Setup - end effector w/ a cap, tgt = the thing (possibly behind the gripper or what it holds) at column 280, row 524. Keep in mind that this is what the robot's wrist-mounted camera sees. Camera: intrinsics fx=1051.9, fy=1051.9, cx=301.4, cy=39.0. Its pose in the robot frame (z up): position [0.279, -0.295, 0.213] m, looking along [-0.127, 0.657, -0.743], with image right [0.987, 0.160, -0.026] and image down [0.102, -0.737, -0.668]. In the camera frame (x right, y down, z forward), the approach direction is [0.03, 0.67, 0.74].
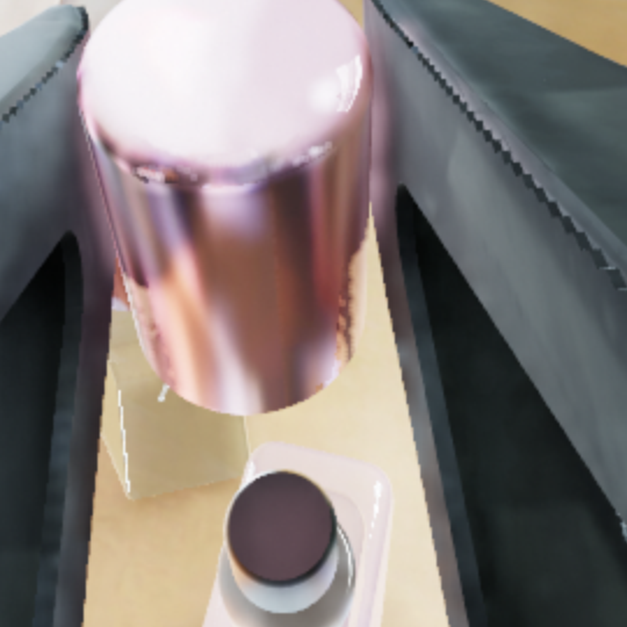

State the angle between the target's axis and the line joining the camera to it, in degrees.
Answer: 17 degrees

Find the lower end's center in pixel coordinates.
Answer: (251, 308)

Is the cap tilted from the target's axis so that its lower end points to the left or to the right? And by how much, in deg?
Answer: Left, 1 degree

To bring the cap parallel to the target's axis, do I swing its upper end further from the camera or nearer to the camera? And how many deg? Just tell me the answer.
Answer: Nearer, 3 degrees

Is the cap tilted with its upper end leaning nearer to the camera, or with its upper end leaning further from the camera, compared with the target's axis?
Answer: Further

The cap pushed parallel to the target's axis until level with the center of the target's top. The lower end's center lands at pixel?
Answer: (270, 452)

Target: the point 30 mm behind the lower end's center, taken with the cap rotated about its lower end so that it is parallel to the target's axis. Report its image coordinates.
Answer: (221, 77)

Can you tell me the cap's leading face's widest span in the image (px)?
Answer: 229 px

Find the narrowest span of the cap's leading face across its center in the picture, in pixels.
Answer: 200 px

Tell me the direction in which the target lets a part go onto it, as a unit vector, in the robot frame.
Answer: [0.00, 0.00, -1.00]

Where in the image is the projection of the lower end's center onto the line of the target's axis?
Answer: (263, 391)

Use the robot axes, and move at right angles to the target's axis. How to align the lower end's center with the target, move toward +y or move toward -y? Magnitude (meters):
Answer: -y, 0.0070 m

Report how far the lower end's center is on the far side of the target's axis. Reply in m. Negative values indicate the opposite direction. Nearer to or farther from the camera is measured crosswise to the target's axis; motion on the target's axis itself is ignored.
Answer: +0.0073

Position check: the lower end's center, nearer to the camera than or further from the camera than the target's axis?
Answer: Further

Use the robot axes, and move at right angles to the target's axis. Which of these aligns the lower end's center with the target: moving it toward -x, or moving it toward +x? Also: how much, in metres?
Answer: +x, 0.0023 m

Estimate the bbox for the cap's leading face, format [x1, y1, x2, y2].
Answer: [137, 214, 365, 416]

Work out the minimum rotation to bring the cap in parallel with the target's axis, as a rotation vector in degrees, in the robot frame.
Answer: [3, 1, 0]
